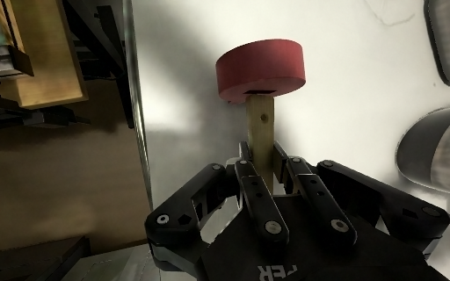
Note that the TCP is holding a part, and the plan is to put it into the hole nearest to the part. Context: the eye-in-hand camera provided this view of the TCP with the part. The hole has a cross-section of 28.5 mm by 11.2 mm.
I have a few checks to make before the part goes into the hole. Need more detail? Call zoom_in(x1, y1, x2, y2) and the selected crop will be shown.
zoom_in(190, 60, 330, 200)
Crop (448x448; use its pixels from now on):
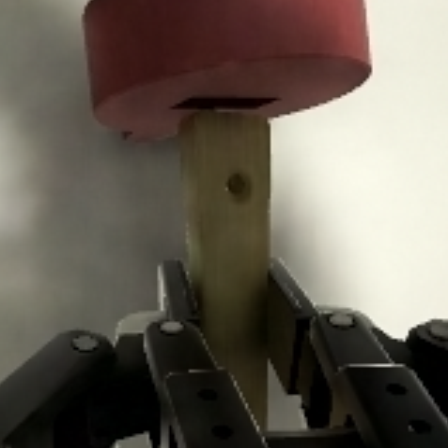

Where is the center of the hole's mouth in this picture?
(226, 102)

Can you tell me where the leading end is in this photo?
(224, 114)

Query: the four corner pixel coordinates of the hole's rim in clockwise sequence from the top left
(167, 108), (191, 96), (284, 97), (256, 108)

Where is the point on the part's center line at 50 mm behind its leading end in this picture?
(233, 302)

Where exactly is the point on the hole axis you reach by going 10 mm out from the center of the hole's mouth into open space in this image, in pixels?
(230, 141)

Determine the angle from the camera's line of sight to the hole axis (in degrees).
77.6°

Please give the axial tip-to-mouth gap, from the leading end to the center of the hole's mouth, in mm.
2.3 mm

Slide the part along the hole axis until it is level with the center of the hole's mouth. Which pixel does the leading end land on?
(223, 106)

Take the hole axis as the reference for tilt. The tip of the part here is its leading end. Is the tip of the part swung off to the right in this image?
Yes.

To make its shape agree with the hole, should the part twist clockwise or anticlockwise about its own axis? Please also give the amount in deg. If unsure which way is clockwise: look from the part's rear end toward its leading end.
anticlockwise, 1.1°

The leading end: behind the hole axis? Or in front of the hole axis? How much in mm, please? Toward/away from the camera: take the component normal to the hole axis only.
Can't tell exactly from this view: somewhere between 8.0 mm in front and 6.0 mm behind. A closer look or another angle would help.

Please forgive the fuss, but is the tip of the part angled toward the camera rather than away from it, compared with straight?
No
